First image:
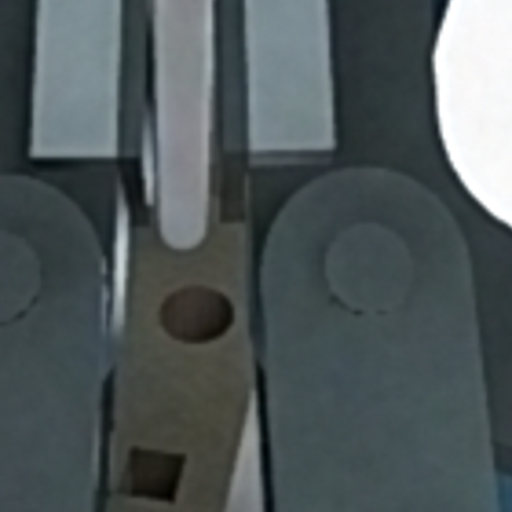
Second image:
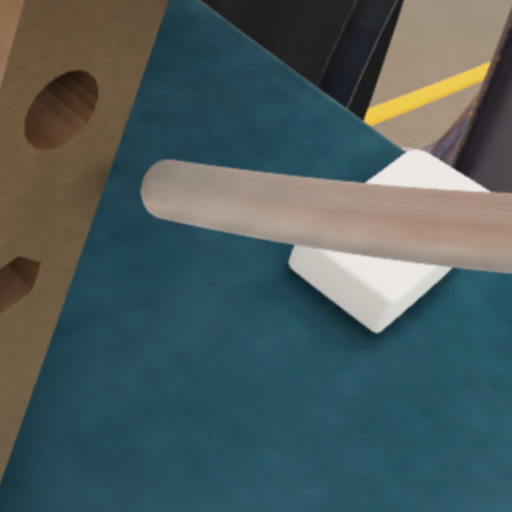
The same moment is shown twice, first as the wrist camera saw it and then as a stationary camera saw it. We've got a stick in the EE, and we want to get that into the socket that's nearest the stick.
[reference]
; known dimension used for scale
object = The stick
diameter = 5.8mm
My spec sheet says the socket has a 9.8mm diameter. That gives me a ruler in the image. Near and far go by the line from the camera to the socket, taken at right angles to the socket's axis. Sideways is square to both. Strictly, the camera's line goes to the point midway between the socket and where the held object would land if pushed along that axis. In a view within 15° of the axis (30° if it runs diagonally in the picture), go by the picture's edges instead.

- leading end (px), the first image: [182, 228]
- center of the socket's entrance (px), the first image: [196, 314]
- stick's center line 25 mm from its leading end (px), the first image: [183, 161]
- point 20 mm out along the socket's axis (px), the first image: [195, 196]
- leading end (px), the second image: [159, 187]
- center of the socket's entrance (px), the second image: [62, 110]
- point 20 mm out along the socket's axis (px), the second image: [202, 221]
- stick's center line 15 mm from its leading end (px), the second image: [281, 208]
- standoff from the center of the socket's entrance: 13.2 mm
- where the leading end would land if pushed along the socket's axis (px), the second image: [73, 118]
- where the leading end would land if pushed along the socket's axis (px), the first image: [183, 305]
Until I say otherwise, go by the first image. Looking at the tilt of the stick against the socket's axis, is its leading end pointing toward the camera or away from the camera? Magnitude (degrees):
away, 29 degrees
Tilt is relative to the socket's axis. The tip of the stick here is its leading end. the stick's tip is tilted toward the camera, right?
no
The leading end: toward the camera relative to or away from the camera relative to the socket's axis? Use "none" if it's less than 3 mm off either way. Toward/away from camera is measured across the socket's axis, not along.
none
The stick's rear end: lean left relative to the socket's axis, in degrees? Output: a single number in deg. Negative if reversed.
0
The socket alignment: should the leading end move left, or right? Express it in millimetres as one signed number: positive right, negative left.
1.7
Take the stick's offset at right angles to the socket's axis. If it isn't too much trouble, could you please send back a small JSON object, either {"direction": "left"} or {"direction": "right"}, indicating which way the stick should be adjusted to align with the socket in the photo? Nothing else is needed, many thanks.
{"direction": "right"}
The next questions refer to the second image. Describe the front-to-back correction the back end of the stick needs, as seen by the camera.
Leaning away from the camera
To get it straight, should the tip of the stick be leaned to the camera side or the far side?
Lean it 22° to the camera side.
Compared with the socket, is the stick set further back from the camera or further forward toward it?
Further back
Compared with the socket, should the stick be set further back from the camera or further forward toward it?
Further forward
